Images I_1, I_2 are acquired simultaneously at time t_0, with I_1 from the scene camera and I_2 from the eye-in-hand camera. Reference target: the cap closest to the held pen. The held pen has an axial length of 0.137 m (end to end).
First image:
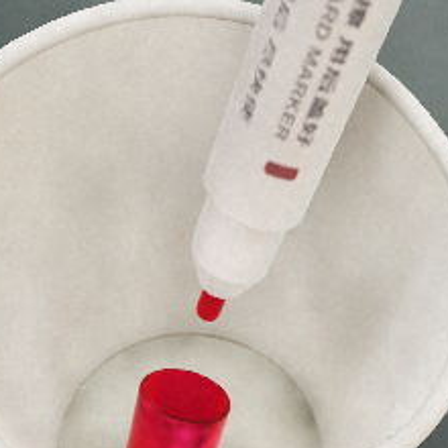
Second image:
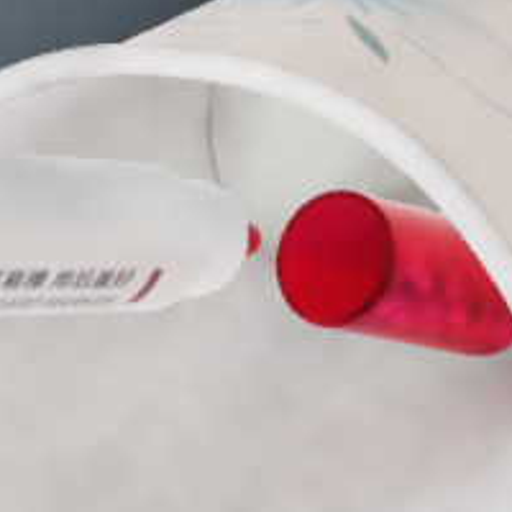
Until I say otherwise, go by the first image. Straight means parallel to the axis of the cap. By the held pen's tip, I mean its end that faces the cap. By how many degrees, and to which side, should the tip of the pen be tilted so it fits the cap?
6° to the right

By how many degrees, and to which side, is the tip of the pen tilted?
6° to the left

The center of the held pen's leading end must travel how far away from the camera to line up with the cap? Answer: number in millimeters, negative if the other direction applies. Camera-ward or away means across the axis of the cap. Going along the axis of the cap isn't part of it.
-0.1

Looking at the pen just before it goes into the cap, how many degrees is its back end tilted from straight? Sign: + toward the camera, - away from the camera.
+13°

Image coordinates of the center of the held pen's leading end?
[205, 316]

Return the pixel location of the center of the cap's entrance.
[186, 394]

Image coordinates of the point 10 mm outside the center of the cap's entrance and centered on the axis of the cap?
[198, 344]

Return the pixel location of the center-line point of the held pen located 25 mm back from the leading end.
[256, 189]

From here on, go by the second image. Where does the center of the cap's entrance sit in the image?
[332, 258]

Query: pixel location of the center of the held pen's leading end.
[248, 239]

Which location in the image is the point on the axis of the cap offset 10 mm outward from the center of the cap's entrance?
[278, 246]

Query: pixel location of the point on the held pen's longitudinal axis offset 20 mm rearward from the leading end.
[162, 237]

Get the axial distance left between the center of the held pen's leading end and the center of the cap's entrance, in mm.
15.1

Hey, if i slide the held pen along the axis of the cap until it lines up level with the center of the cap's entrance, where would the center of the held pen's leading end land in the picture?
[331, 257]

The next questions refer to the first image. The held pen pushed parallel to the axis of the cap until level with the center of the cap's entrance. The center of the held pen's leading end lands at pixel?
[185, 394]
